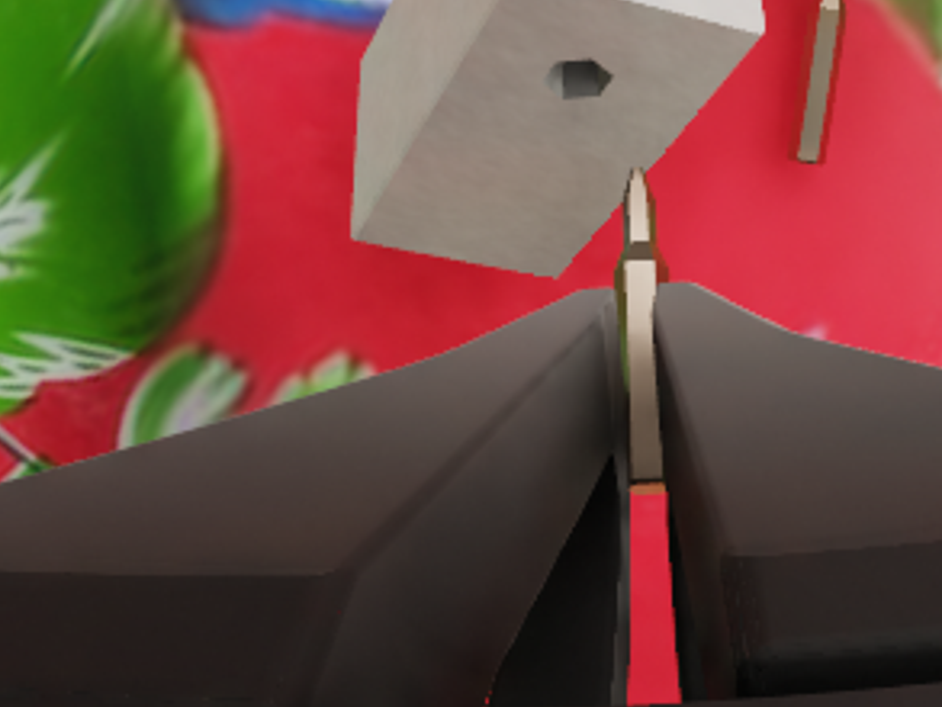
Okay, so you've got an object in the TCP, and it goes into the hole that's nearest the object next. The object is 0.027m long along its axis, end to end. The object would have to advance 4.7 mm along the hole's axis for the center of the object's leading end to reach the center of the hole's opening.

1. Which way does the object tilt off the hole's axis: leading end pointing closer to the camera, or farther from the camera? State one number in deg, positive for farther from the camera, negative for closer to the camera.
-7.5

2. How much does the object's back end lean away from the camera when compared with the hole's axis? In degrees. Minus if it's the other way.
7.5

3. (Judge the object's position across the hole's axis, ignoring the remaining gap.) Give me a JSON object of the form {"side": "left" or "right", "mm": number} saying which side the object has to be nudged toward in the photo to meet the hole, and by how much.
{"side": "left", "mm": 4.4}

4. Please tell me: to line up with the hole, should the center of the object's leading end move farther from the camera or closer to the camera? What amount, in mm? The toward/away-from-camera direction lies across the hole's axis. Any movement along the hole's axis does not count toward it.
closer, 6.5 mm
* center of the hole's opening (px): (577, 79)
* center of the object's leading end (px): (637, 169)
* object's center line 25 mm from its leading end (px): (648, 463)
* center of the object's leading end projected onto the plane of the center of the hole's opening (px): (633, 122)
